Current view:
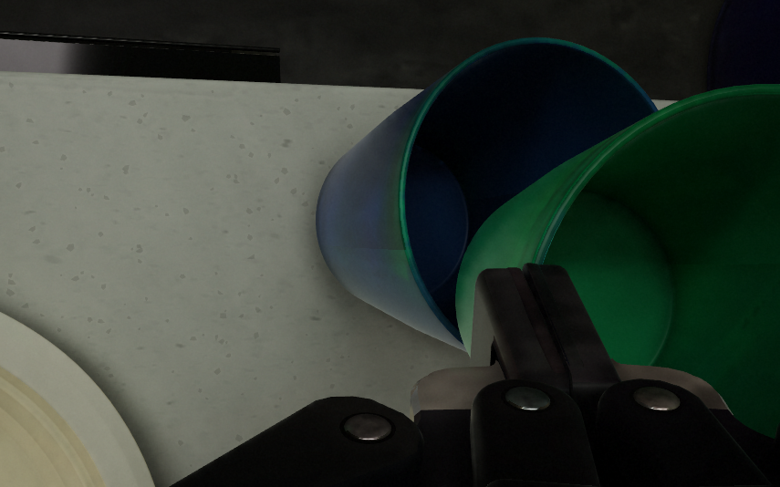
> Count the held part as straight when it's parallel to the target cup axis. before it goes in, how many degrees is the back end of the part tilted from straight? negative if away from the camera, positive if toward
+14°
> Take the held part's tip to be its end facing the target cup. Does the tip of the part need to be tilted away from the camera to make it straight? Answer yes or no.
no
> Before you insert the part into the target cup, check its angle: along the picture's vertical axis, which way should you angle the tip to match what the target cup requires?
Down
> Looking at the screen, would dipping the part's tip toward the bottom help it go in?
Yes
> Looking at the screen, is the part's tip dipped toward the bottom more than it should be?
No
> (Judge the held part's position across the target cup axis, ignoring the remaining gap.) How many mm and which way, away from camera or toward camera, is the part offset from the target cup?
3.2 mm toward the camera.
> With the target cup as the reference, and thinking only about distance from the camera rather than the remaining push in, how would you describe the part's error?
Closer to the camera than the target
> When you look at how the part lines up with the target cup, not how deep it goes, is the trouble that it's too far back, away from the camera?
No
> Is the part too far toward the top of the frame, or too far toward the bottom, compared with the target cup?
Too far toward the bottom
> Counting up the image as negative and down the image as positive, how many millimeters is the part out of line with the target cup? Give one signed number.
+21.3 mm
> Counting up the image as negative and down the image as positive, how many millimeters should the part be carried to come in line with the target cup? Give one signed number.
-21.3 mm
